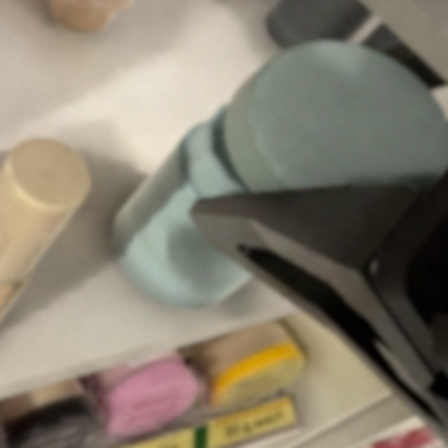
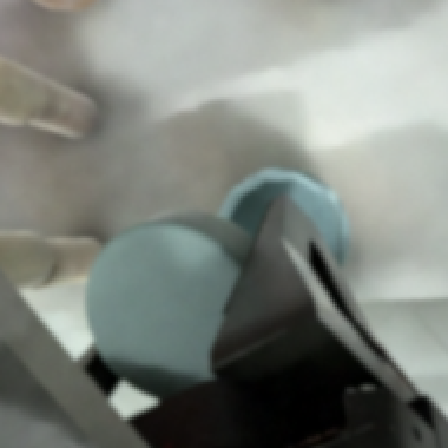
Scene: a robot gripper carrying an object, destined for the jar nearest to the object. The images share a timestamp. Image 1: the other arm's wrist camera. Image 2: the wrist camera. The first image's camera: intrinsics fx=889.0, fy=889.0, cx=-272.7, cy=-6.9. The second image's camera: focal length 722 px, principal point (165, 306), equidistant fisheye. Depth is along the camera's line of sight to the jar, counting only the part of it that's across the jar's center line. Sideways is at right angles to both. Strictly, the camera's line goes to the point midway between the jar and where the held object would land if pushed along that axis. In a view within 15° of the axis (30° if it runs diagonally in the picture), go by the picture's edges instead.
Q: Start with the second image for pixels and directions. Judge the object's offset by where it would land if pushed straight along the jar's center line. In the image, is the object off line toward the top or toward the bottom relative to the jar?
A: Toward the bottom
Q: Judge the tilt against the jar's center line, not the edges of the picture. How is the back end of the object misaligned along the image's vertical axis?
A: Tilted down
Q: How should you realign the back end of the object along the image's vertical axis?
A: Tilt it up
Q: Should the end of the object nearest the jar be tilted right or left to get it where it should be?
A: left
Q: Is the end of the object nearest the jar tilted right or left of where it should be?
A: right
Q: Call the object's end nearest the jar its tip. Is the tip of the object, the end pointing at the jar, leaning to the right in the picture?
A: Yes
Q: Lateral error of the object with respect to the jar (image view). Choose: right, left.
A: Left
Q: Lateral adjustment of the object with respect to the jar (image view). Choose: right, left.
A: Right
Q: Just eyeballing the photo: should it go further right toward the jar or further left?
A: It should go further right.
